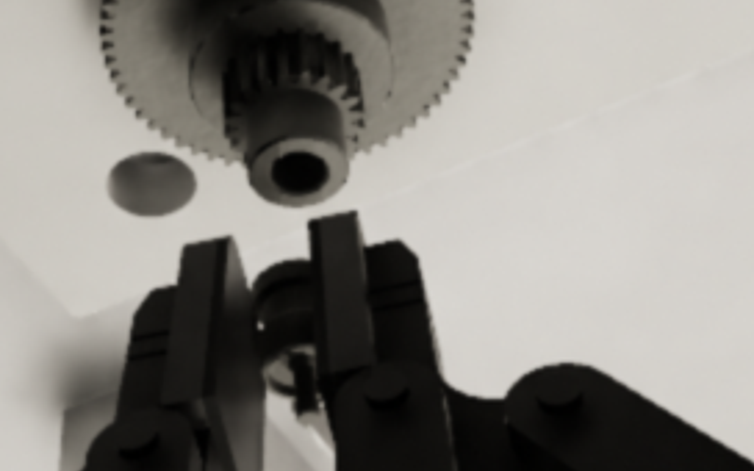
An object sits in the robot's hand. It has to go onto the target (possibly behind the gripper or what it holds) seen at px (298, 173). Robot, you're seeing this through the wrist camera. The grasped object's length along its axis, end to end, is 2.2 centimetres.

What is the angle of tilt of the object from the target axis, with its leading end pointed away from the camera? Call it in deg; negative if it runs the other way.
-2
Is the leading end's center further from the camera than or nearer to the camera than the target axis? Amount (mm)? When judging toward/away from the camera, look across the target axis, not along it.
Further, 9.9 mm
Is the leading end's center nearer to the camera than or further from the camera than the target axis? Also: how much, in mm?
Further, 9.9 mm
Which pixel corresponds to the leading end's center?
(296, 287)
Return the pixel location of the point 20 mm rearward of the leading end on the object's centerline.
(307, 408)
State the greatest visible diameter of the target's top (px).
103 px
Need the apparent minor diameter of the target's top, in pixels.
73 px
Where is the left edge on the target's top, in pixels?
(247, 178)
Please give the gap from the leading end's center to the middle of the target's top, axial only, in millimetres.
12.9 mm
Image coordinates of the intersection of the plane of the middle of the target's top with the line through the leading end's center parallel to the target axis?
(291, 220)
